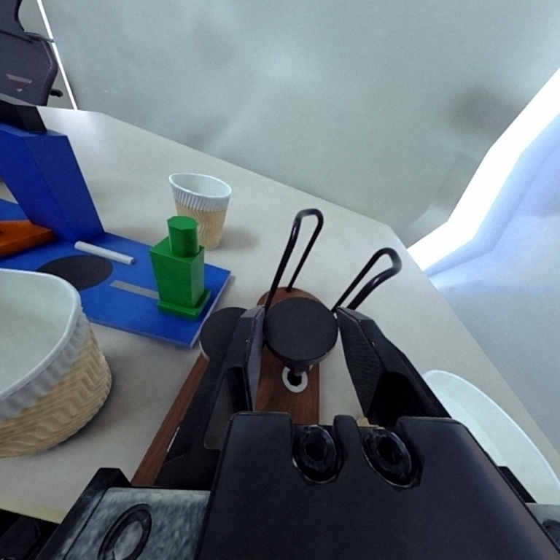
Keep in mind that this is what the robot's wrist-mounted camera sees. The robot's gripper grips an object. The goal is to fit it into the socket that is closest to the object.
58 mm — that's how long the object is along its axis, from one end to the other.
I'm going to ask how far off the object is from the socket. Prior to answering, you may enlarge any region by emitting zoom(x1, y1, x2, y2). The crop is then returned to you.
zoom(240, 330, 340, 430)
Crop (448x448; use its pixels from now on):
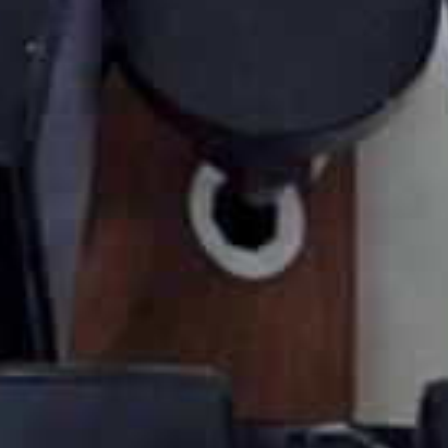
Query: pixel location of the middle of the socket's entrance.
(247, 209)
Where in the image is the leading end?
(258, 182)
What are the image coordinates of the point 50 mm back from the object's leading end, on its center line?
(267, 7)
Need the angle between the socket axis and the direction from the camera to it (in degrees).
28°
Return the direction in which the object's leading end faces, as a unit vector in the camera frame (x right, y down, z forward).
[0.04, 0.77, 0.64]
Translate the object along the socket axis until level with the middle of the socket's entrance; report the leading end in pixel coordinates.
(244, 198)
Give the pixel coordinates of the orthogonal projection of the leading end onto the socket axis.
(261, 194)
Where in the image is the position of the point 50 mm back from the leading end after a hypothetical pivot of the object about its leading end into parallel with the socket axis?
(399, 31)
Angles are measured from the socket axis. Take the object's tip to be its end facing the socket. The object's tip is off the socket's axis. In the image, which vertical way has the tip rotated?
Down
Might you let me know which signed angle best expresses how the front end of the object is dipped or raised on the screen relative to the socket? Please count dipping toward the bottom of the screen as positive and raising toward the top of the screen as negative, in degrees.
+2°
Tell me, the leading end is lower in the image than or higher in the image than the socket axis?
higher
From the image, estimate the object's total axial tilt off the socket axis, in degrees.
19°
